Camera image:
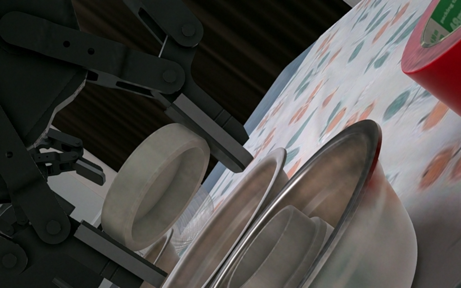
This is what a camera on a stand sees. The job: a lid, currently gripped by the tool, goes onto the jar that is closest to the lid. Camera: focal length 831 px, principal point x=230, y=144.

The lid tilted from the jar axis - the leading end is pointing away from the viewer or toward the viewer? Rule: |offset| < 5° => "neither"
toward
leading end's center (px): x=169, y=195
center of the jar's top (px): x=259, y=249
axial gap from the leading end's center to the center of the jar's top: 40.6 mm
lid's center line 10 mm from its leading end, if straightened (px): x=148, y=180
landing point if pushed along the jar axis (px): x=253, y=257
